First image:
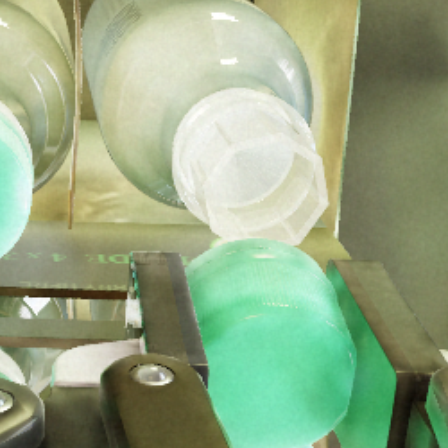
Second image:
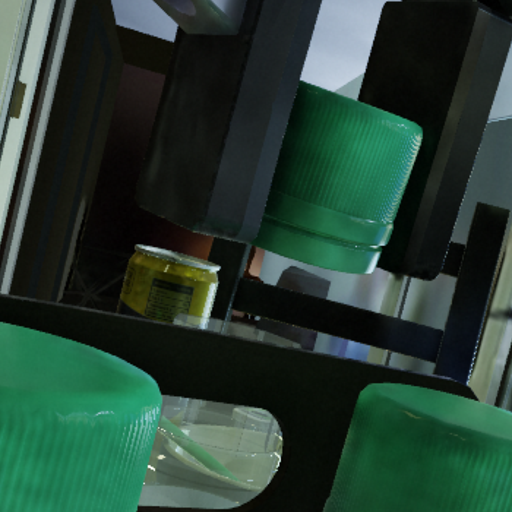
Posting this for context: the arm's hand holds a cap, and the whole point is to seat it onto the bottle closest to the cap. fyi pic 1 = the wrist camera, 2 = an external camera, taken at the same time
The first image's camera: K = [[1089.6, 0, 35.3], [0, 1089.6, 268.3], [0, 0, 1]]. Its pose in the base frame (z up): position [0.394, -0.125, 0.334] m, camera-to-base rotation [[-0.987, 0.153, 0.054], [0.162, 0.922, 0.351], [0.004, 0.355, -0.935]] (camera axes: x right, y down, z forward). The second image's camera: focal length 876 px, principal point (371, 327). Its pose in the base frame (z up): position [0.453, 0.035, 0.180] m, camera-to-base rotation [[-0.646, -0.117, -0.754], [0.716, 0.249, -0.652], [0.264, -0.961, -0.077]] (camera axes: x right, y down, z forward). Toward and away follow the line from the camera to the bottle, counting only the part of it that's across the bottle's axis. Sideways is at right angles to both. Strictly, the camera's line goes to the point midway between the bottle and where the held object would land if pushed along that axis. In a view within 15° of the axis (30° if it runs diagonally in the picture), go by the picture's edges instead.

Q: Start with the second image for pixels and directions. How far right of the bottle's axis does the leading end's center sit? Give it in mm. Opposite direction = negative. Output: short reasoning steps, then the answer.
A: Leading end at (287, 241), bottle at (239, 331)
Gap along the axis ≈ 15.5 mm
Pushed straight on, it lands at (258, 349)
Its miss has a component of 22.6 px right
Scale that way ≈ 6.88 px/mm
Offset = 22.6 / 6.88 = 3.3 mm
Answer: 3.3

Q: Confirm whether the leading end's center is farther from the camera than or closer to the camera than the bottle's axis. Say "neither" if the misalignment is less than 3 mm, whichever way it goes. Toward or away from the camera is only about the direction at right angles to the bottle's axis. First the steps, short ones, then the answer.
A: The second image: leading end at (287, 241), bottle at (239, 331)
The first image: leading end at (248, 309), bottle at (265, 195)
Let g be the gap along the axis, d the offset away from the second image's camera, and s the offset to the right in the second image
s ≈ 3.3 mm
In the second image it looks 13.7 mm out along the axis: 0.99 g + 0.12 d = 13.7
In the first image it looks -12.0 mm across the axis (right is positive): 0.93 d + 0.36 s = -12.0
Solving: g = 15.6 mm, d = -14.2 mm
Answer: Closer

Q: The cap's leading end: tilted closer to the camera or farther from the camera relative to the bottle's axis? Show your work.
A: If it were straight, the cap would be seen about 90° from end-on
It's seen about 81° from end-on
Its back end leans 90 - 81 = 9° closer to the camera, so its leading end points farther from the camera
Answer: Farther

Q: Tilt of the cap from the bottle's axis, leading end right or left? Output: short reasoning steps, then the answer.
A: Leading end at (287, 241)
20 mm back along its center line: (334, 99)
If it were straight, that would be at (324, 98)
The difference has a component of 8.8 px right
At about 7.51 px/mm, that's 8.8 / 7.51 = 1.2 mm
Its back end leans asin(1.2 / 20) = 3° that way, so its leading end points left
Answer: Left
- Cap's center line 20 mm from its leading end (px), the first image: (268, 385)
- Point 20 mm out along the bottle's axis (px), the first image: (293, 234)
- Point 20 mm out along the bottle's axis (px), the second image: (272, 205)
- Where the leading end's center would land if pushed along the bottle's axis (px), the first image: (231, 273)
